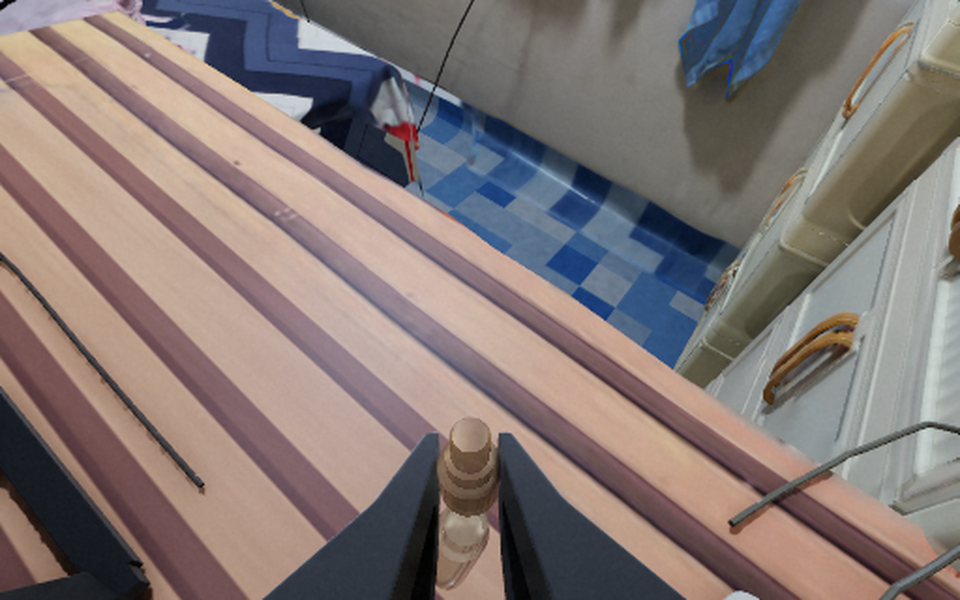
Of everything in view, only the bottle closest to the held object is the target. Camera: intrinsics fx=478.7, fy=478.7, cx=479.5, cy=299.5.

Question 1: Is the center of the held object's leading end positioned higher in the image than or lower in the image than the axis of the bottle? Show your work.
Leading end at (469, 485), bottle at (465, 521)
Gap along the axis ≈ 5.7 mm
Pushed straight on, it lands at (467, 491)
Its miss has a component of 29.5 px toward the top of the picture
Scale that way ≈ 4.44 px/mm
Offset = 29.5 / 4.44 = 6.6 mm
Answer: Higher
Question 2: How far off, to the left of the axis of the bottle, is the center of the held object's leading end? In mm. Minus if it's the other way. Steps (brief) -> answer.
Leading end at (469, 485), bottle at (465, 521)
Gap along the axis ≈ 5.7 mm
Pushed straight on, it lands at (467, 491)
Its miss has a component of 1.3 px right
Scale that way ≈ 4.18 px/mm
Offset = 1.3 / 4.18 = 0.3 mm
Answer: -0.3
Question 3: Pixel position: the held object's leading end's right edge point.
(499, 485)
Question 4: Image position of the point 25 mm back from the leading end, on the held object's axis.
(469, 443)
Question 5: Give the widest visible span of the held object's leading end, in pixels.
61 px
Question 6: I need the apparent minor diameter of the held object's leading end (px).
59 px
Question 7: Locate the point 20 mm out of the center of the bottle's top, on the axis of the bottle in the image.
(474, 498)
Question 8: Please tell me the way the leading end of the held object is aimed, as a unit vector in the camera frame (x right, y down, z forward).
[-0.02, 0.62, 0.78]
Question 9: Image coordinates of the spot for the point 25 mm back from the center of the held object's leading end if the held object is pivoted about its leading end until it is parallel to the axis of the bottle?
(481, 447)
